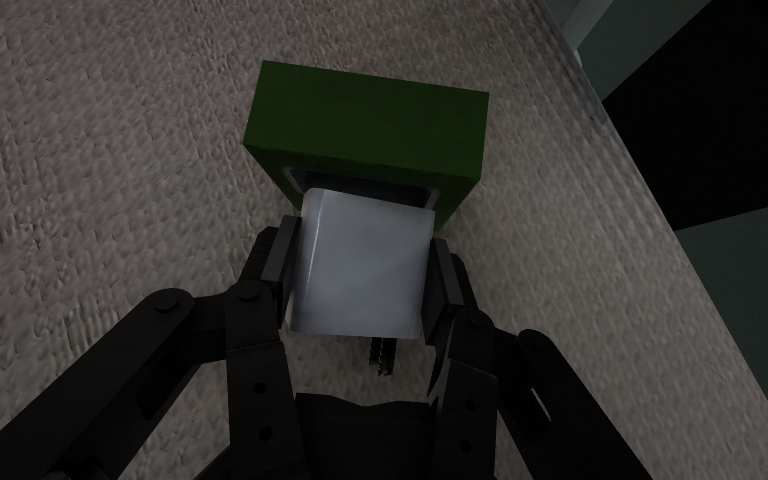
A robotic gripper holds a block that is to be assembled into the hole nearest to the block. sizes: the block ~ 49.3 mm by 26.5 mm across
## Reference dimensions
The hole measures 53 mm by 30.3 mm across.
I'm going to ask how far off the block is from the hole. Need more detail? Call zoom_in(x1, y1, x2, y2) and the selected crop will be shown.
zoom_in(230, 90, 600, 460)
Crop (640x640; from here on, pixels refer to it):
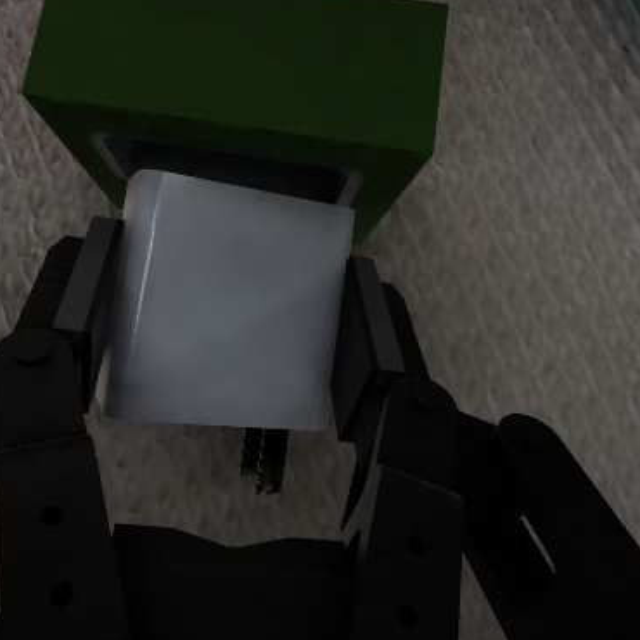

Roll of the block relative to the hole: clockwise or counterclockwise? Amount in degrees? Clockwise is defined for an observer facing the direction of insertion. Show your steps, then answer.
Across its leading end, its midline runs from (132, 175) to (335, 214)
Matched to the hole, that would run from (134, 181) to (346, 210)
So it's rolled about 20° clockwise
So: clockwise, 20°

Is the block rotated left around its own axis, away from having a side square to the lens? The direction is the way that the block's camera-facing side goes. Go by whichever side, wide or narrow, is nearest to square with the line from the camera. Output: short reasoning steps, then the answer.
Across its leading end, its midline runs from (132, 175) to (335, 214)
Square to the camera, that would run from (133, 180) to (345, 211)
So it's rolled about 16° right
So: no

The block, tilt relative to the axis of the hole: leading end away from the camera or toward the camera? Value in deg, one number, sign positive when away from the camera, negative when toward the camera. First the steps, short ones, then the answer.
If it were straight, the block would be seen about 73° from end-on
It's seen about 82° from end-on
Its tail end leans 82 - 73 = 9° away from the camera, so its leading end points toward the camera
So: -9

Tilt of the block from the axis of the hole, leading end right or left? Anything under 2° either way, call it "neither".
neither

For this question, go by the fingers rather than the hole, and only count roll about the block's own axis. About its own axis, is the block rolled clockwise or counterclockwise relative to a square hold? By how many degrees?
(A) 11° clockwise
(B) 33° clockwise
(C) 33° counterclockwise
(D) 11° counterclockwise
A

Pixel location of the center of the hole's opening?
(228, 176)

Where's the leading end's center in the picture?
(240, 196)

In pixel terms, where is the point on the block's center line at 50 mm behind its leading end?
(209, 413)

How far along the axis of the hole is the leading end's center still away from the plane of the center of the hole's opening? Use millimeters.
4.2 mm

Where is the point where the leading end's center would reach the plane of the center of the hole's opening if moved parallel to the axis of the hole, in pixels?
(243, 179)

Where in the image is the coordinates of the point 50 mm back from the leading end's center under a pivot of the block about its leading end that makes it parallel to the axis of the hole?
(204, 417)
